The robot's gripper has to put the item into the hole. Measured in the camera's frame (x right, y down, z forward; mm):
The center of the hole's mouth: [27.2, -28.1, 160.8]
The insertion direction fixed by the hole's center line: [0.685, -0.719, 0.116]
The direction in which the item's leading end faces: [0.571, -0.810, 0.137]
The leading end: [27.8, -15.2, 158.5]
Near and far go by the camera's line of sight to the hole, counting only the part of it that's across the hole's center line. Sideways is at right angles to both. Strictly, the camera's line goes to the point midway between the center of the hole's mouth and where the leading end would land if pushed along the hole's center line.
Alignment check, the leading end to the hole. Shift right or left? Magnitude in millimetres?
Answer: Left, 9.4 mm

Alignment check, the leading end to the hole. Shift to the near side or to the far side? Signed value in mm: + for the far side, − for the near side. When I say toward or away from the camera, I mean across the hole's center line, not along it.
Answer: +1.0

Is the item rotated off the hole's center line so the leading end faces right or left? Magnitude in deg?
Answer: Left, 8 degrees

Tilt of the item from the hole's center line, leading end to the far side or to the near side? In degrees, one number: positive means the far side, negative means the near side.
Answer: +1
